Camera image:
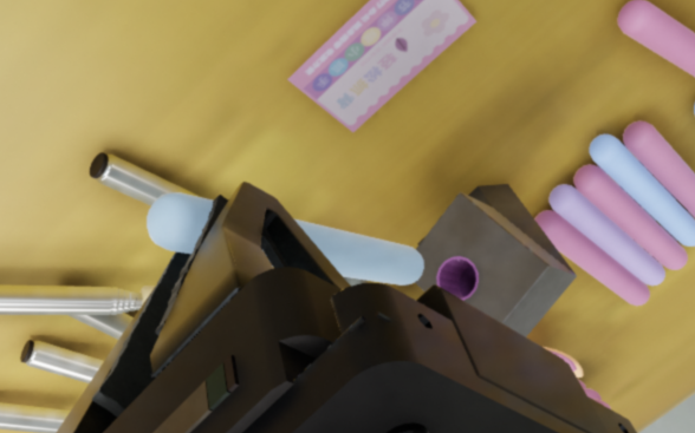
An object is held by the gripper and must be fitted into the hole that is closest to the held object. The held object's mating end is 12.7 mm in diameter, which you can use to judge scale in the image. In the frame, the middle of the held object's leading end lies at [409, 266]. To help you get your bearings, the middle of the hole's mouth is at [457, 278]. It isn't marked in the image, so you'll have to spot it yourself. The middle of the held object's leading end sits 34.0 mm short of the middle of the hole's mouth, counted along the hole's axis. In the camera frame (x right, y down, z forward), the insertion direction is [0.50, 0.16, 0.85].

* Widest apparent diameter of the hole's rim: 40 px
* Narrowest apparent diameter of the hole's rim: 37 px
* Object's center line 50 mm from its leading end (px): [317, 248]
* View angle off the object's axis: 30°
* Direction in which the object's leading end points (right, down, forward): [0.56, 0.14, 0.82]
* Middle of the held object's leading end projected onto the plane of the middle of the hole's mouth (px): [451, 276]

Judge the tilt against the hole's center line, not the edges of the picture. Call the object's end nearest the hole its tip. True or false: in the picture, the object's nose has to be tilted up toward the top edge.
False

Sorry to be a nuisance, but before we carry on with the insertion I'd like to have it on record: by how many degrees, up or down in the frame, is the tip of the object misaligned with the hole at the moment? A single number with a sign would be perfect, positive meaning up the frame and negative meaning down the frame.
+2°

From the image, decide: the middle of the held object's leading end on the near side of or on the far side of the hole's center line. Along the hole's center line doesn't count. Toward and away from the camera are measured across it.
Far side

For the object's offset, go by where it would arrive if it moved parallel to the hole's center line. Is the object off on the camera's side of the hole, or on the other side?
the other side

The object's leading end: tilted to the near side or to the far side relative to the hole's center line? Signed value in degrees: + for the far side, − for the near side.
-3

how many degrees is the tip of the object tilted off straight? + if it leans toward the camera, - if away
+3°
